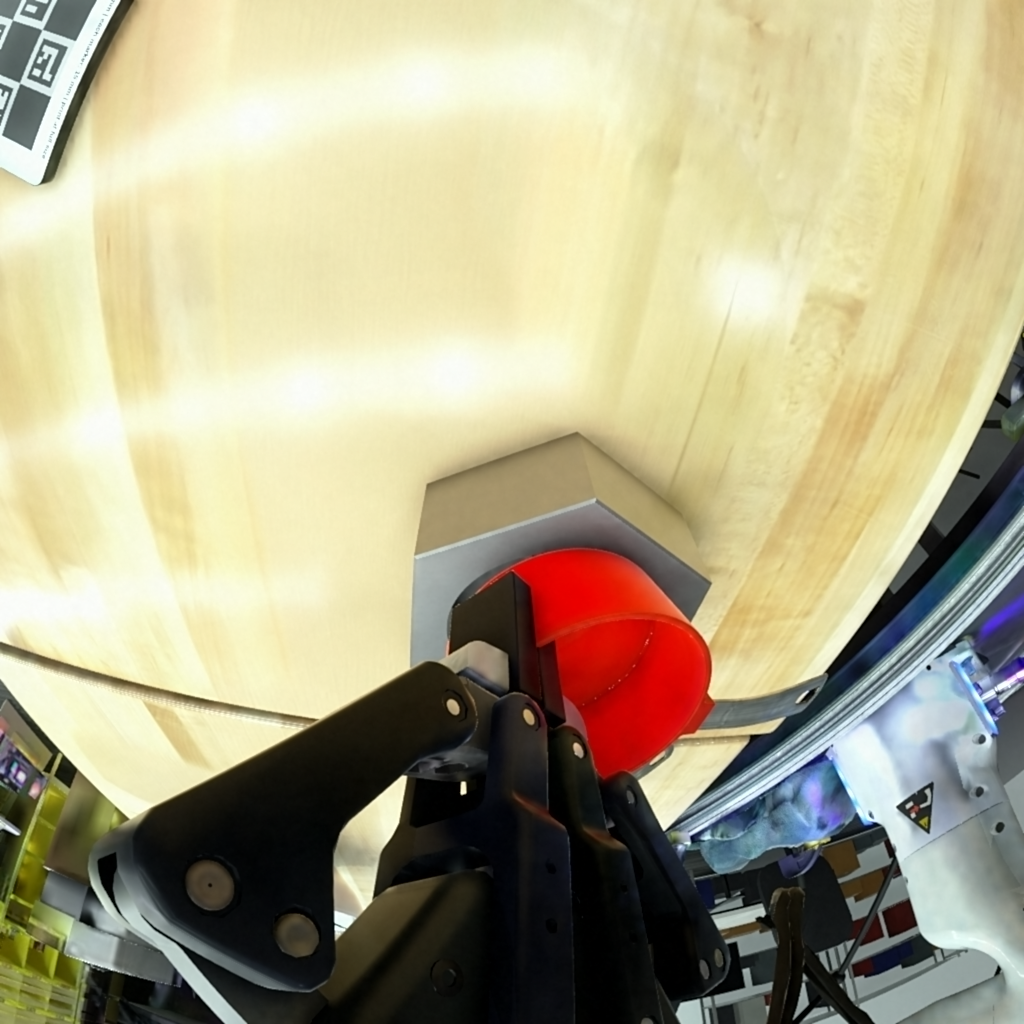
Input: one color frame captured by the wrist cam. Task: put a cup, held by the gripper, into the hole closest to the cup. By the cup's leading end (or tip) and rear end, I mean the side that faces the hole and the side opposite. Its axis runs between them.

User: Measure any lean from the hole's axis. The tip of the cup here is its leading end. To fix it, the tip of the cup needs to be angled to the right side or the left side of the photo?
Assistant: It needs to be angled to the right side.

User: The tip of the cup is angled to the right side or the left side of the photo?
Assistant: It is angled to the left side.

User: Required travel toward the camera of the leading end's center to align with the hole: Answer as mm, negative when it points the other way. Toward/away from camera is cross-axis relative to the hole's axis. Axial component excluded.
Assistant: -7

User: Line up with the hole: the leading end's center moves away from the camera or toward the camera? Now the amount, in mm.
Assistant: Away, 7 mm

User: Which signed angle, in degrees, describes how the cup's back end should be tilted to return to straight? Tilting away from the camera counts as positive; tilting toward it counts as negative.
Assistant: +7.9°

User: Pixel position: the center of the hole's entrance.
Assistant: [554, 632]

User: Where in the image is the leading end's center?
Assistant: [555, 640]

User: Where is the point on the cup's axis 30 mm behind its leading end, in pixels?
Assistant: [588, 707]

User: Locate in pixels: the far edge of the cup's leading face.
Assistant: [566, 708]

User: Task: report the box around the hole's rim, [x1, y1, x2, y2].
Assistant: [446, 552, 659, 691]

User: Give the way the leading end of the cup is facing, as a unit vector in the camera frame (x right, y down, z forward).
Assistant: [-0.24, -0.44, 0.86]

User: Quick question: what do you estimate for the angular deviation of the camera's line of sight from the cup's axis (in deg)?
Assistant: 44.7 deg

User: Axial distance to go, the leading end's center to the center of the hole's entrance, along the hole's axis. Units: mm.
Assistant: 9 mm

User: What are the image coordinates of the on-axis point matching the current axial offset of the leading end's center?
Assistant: [556, 653]

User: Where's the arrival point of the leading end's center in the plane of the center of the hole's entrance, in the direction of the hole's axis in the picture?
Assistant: [553, 619]

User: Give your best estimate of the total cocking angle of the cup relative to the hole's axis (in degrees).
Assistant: 15.4 deg
